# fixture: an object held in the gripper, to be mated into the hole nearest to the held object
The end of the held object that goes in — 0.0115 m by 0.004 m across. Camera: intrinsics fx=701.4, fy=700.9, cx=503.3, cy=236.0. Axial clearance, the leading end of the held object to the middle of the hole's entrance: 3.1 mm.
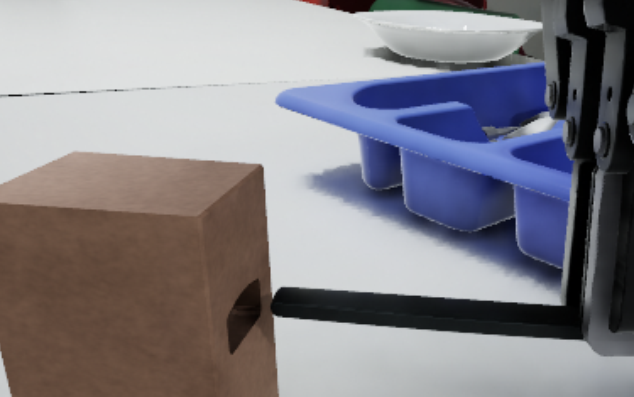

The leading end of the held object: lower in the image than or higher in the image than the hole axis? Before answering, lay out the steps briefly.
Leading end at [272, 300], hole at [245, 312]
Gap along the axis ≈ 3.1 mm
Pushed straight in, it lands at [257, 298]
Its miss has a component of 14.6 px toward the top of the picture
Scale that way ≈ 5.08 px/mm
Offset = 14.6 / 5.08 = 2.9 mm
=> Higher
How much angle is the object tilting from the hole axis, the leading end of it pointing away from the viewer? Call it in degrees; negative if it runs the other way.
-11
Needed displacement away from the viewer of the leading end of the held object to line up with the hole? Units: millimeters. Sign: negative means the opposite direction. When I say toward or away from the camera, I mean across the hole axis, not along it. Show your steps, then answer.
Leading end at [272, 300], hole at [245, 312]
Gap along the axis ≈ 3.1 mm
Pushed straight in, it lands at [257, 298]
Its miss has a component of 10.6 px away from the viewer
Scale that way ≈ 1.74 px/mm
Offset = 10.6 / 1.74 = 6.1 mm
=> -6.1
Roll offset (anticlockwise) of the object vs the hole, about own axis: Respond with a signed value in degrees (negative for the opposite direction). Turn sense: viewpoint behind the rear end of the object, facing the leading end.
-7
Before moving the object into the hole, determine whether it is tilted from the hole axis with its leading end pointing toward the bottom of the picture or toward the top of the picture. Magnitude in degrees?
0 degrees
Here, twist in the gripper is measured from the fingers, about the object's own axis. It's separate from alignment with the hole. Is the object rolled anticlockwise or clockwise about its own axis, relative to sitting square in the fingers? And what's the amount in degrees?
Anticlockwise, 2 degrees
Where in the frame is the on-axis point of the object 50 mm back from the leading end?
[512, 317]
